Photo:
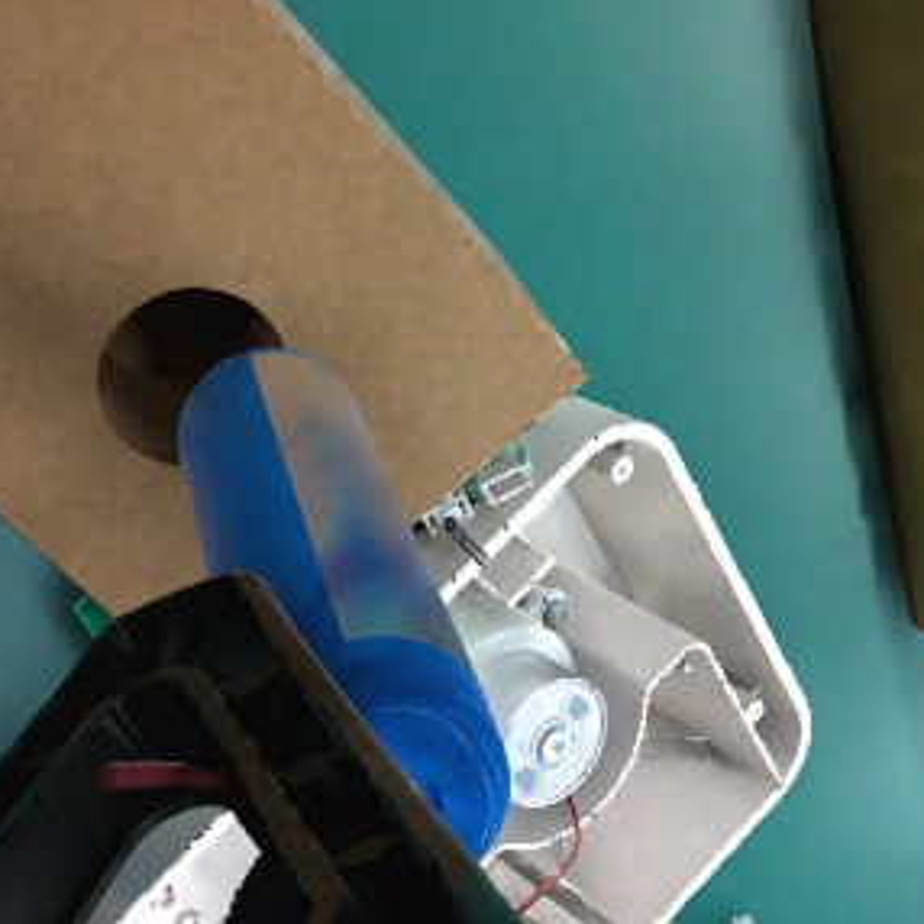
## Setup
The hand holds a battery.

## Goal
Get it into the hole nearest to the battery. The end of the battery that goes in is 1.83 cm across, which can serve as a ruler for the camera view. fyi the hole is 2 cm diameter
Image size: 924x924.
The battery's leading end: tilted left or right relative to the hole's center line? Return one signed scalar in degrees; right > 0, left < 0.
0
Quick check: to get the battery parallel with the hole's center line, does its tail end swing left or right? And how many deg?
0°
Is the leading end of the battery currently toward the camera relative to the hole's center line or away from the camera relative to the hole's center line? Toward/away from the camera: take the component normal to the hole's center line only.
away
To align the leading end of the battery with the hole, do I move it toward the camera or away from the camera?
toward
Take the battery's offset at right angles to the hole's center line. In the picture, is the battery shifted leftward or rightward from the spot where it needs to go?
It's shifted rightward.
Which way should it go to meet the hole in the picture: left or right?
Left
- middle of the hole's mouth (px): (193, 379)
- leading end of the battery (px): (267, 429)
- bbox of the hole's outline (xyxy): [96, 287, 288, 466]
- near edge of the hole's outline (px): (166, 291)
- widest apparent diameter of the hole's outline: 193 px
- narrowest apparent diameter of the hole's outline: 176 px
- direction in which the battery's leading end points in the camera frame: [-0.15, -0.46, 0.88]
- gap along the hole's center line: 9.0 mm
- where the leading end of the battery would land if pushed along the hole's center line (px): (255, 393)
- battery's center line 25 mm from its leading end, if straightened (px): (306, 546)
